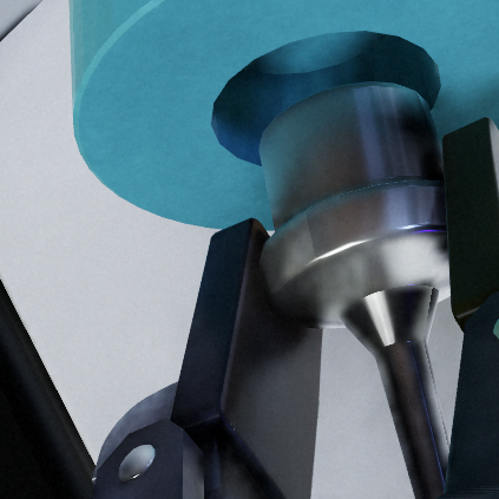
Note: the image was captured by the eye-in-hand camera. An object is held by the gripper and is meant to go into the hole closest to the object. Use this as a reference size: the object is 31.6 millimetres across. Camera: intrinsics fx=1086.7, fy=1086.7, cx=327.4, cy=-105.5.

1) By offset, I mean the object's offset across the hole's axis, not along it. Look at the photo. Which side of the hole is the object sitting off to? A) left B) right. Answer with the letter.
B
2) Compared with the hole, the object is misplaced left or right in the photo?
Right
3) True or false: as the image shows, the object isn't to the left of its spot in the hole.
True
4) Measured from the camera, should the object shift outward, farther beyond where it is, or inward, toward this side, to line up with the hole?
Inward
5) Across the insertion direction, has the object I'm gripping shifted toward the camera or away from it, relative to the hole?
It has shifted away from the camera.
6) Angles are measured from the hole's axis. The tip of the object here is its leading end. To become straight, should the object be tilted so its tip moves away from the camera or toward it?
It should be tilted so its tip moves away from the camera.
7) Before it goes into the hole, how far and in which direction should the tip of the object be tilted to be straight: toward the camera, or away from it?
6° away from the camera
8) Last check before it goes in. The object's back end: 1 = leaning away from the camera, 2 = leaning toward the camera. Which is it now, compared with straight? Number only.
1
